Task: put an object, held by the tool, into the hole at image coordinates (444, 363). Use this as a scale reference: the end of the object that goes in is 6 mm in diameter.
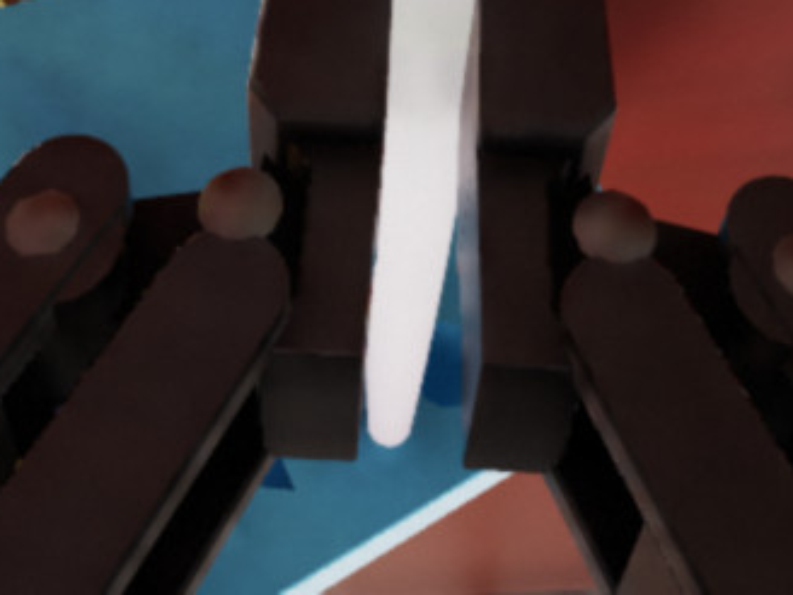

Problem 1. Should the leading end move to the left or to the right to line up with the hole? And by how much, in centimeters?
0.63 cm right
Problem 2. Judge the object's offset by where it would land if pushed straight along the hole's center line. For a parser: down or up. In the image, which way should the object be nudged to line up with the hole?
up
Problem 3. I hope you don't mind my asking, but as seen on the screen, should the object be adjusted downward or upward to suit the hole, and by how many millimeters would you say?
Upward, 7.6 mm
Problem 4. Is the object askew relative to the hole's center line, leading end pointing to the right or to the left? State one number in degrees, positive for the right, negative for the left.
20
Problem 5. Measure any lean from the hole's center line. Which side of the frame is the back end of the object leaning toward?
Left
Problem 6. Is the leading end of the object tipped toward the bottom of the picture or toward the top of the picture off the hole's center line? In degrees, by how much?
2 deg down
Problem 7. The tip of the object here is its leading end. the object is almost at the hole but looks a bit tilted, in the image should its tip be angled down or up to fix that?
its tip should be angled up.
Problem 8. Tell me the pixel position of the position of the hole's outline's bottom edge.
(443,407)
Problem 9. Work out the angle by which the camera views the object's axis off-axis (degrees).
21
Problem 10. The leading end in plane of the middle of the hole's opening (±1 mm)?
Yes
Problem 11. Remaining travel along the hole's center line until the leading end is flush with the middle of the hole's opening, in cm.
0.04 cm
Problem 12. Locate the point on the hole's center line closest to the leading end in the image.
(445,361)
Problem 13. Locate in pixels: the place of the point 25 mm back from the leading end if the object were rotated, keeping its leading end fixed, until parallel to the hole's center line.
(491,335)
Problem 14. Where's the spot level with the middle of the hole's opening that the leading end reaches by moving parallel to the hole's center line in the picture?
(387,430)
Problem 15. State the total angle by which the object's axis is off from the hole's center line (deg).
20
